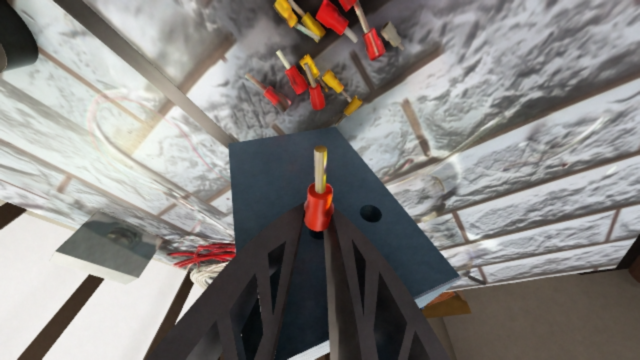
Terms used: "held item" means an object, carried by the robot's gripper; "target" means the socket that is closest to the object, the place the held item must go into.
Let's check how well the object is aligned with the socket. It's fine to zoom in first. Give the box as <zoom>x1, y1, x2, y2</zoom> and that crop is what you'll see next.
<zoom>150, 100, 380, 330</zoom>
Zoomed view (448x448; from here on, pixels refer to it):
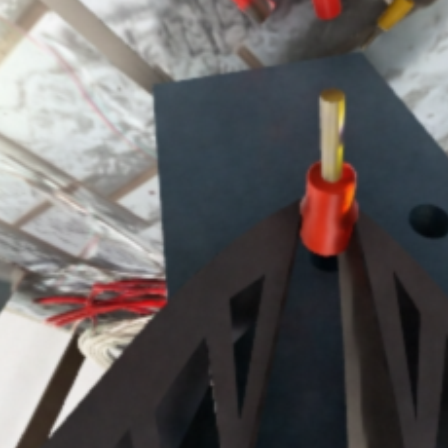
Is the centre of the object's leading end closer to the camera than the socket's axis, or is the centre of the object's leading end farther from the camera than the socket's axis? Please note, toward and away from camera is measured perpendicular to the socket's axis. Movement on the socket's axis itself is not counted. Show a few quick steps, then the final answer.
Leading end at (327, 233), socket at (329, 250)
Gap along the axis ≈ 21.5 mm
Pushed straight in, it lands at (325, 287)
Its miss has a component of 36.4 px closer to the camera
Scale that way ≈ 3.7 px/mm
Offset = 36.4 / 3.7 = 9.8 mm
=> Closer
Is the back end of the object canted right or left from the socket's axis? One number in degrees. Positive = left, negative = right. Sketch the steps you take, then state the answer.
Leading end at (327, 233)
30 mm back along its center line: (337, 110)
If it were straight, that would be at (332, 109)
The difference has a component of 4.7 px right
At about 7.0 px/mm, that's 4.7 / 7.0 = 0.7 mm
Its back end leans asin(0.7 / 30) = 1° that way, so its leading end points left
=> -1
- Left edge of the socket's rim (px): (306, 249)
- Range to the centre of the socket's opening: 10.1 cm
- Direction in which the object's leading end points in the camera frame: [-0.05, 0.72, 0.69]
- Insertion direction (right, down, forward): [-0.03, 0.72, 0.69]
